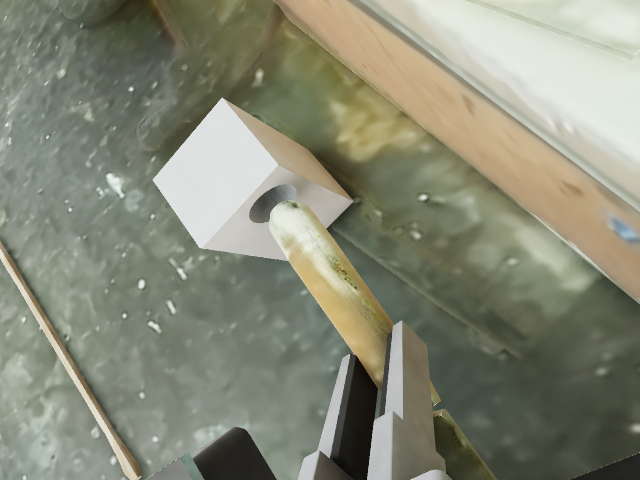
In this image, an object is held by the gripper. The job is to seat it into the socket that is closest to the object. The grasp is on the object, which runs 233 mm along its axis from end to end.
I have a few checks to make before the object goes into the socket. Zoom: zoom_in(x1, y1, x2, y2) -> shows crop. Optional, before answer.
zoom_in(200, 120, 420, 340)
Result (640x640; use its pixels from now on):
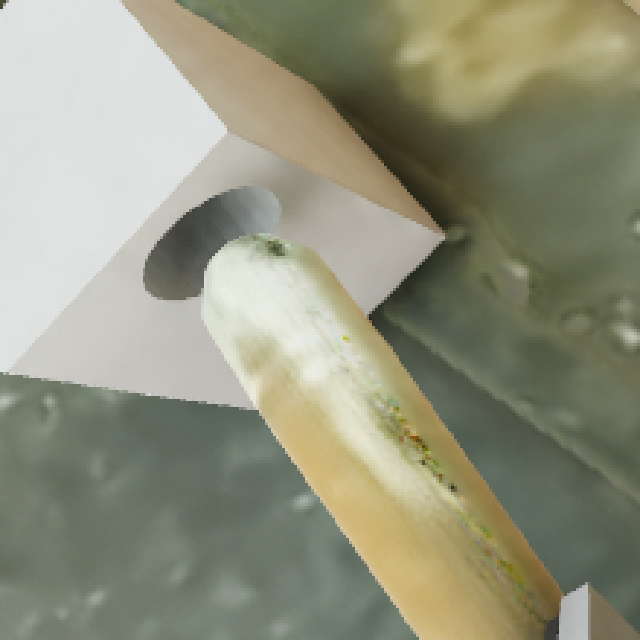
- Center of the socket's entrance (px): x=213, y=245
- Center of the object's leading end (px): x=240, y=257
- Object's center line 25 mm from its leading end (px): x=335, y=393
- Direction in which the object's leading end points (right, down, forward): [-0.54, -0.75, 0.38]
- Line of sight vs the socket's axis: 62°
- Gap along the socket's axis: 5.3 mm
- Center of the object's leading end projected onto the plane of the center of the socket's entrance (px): x=219, y=231

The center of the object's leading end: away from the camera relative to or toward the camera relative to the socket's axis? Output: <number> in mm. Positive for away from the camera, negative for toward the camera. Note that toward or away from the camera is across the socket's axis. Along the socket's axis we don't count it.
-2.0
